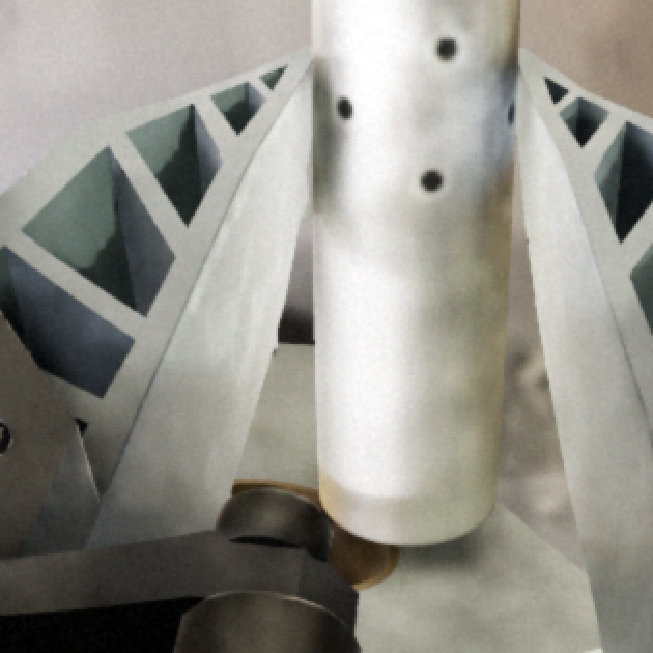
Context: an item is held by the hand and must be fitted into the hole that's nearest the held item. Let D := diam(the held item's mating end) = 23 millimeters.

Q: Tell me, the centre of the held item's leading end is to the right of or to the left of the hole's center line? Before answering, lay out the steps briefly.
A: Leading end at [408, 493], hole at [288, 532]
Gap along the axis ≈ 5.1 mm
Pushed straight in, it lands at [399, 524]
Its miss has a component of 106.0 px to the right
Scale that way ≈ 7.89 px/mm
Offset = 106.0 / 7.89 = 13.4 mm
Answer: Right
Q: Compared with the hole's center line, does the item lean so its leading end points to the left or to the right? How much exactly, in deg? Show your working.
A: Leading end at [408, 493]
50 mm back along its center line: [413, 151]
If it were straight, that would be at [496, 142]
The difference has a component of 79.6 px to the left
At about 8.43 px/mm, that's 79.6 / 8.43 = 9.4 mm
Its back end leans asin(9.4 / 50) = 11° that way, so its leading end points to the right
Answer: Right, 11°
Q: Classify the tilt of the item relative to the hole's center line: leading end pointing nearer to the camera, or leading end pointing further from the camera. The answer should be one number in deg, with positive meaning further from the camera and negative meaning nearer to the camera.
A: 12
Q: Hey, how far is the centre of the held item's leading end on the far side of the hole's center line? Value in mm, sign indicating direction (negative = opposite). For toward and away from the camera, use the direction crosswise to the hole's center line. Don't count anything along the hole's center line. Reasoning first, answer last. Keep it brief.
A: Leading end at [408, 493], hole at [288, 532]
Gap along the axis ≈ 5.1 mm
Pushed straight in, it lands at [399, 524]
Its miss has a component of 34.1 px further from the camera
Scale that way ≈ 3.61 px/mm
Offset = 34.1 / 3.61 = 9.4 mm
Answer: 9.4
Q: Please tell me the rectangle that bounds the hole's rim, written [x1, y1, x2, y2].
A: [186, 483, 388, 589]
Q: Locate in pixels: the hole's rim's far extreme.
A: [303, 490]
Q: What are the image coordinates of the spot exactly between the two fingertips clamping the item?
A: [416, 108]
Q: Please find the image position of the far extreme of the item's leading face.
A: [413, 445]
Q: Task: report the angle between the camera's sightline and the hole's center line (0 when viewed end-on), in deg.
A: 59°
